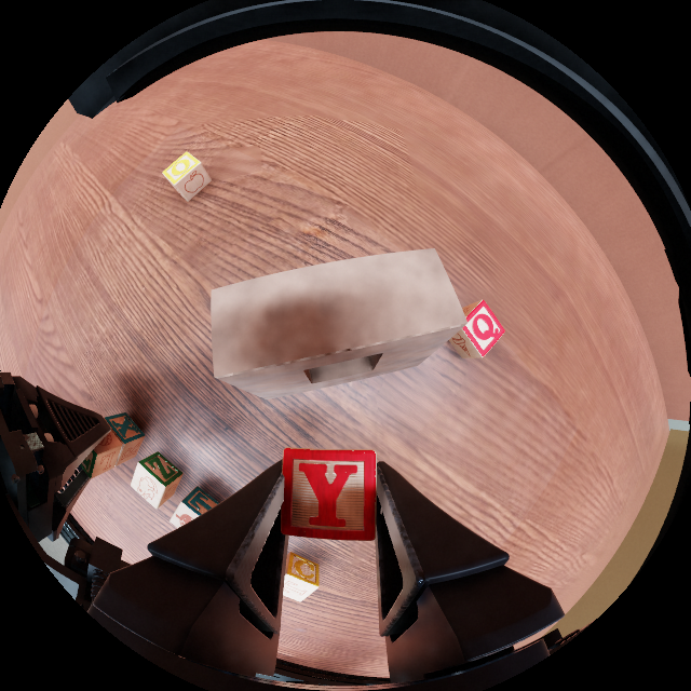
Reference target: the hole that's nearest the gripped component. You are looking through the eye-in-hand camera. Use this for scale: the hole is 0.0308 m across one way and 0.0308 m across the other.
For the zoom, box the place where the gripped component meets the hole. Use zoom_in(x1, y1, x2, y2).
zoom_in(130, 310, 400, 580)
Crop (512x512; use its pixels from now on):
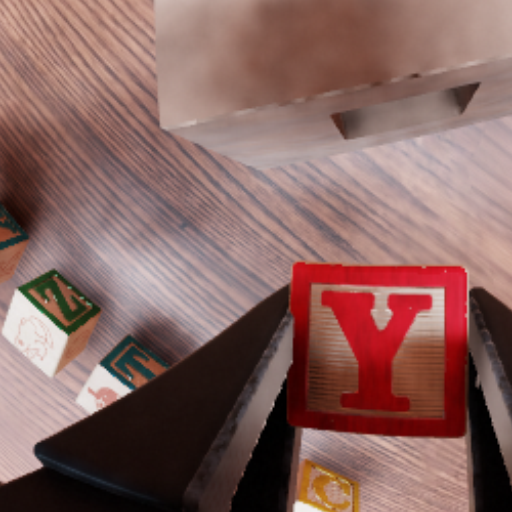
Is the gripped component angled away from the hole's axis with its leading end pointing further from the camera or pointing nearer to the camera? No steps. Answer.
further
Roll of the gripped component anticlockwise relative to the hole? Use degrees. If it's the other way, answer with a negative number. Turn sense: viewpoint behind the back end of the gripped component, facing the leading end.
+6
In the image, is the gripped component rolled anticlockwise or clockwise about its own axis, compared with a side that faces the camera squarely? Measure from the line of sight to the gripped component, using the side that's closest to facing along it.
anticlockwise
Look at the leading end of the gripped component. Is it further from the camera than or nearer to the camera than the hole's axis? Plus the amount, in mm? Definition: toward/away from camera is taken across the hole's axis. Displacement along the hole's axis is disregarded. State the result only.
nearer, 12 mm
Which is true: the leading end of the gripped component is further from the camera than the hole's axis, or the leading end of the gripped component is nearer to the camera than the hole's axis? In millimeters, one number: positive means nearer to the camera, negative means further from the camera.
+12
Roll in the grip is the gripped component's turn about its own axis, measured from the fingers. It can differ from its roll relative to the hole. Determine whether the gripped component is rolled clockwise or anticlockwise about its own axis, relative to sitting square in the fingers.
anticlockwise
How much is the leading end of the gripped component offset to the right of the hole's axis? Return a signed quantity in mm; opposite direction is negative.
-10
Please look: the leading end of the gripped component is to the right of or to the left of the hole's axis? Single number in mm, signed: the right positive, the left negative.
-10
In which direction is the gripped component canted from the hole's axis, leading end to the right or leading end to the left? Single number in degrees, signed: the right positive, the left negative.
+14
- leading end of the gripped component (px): (389, 267)
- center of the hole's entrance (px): (405, 115)
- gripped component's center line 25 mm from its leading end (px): (386, 392)
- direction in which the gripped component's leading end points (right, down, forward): [0.01, -0.90, 0.44]
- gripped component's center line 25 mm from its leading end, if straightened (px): (418, 385)
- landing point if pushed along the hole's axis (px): (354, 113)
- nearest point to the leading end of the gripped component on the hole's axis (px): (437, 251)
